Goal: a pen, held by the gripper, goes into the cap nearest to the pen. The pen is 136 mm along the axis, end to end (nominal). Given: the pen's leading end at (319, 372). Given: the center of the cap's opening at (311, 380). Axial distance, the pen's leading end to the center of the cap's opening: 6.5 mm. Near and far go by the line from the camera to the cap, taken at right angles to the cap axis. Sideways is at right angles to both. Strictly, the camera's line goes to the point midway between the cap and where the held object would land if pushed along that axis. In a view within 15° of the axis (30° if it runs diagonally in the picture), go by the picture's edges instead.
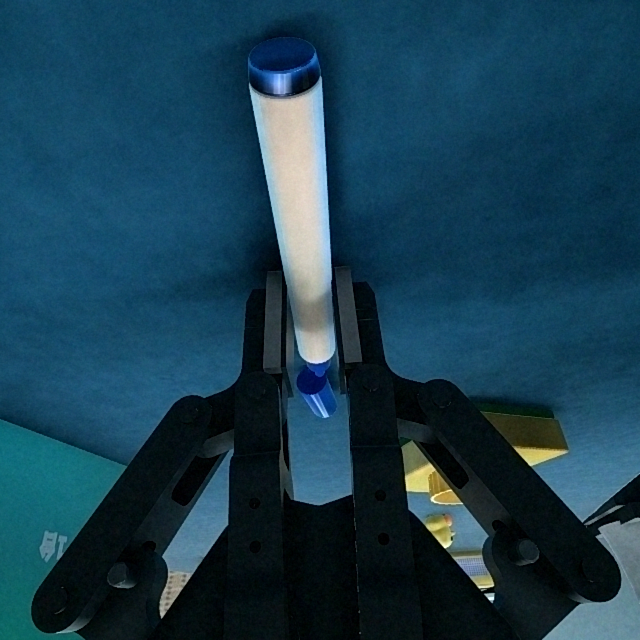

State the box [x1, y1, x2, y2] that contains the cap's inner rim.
[297, 367, 325, 393]
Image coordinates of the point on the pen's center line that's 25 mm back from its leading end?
(316, 344)
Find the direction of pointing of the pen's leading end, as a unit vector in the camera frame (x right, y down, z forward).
[0.05, 0.55, 0.83]
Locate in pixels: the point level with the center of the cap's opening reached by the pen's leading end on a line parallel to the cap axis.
(322, 379)
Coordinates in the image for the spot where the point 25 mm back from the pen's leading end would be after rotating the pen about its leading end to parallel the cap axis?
(306, 345)
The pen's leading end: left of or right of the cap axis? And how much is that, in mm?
5 mm right
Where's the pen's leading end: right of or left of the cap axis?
Right
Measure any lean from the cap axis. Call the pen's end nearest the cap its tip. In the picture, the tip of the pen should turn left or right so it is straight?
right
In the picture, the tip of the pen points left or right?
left
